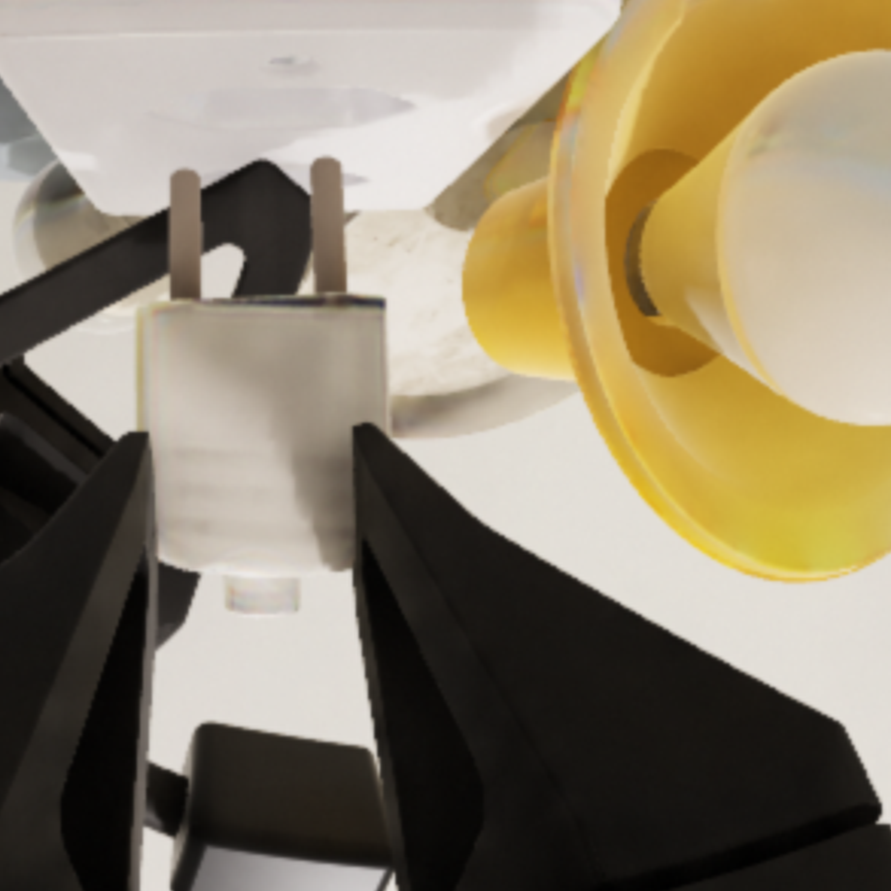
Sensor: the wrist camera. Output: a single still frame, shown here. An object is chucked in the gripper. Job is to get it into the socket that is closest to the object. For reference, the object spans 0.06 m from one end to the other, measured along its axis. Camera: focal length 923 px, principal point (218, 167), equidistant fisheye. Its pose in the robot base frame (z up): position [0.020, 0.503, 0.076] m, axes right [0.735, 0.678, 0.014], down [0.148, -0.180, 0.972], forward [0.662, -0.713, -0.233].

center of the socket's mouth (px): (284, 110)
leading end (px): (253, 163)
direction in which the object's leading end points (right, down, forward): [-0.01, -0.97, 0.24]
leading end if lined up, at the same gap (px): (286, 168)
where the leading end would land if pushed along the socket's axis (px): (252, 104)
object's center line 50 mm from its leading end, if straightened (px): (260, 536)

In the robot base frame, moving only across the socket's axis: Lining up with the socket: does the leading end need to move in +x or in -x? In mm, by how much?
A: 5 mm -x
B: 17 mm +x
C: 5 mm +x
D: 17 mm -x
C

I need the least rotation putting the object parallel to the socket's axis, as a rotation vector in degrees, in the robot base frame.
[0, 0, 0]

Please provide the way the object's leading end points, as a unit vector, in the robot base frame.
[0.01, -0.01, -1.00]

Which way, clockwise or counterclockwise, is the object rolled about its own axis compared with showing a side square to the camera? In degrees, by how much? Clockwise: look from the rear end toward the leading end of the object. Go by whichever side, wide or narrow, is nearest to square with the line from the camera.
counterclockwise, 14.1°

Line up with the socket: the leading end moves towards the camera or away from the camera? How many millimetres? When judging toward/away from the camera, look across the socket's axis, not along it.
away, 3 mm

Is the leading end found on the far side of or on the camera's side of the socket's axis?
camera's side

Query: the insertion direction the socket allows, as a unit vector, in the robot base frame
[0.00, 0.00, -1.00]

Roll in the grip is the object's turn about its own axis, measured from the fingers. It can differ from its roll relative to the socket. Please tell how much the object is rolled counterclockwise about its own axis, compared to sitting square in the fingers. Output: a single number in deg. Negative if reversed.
15.6
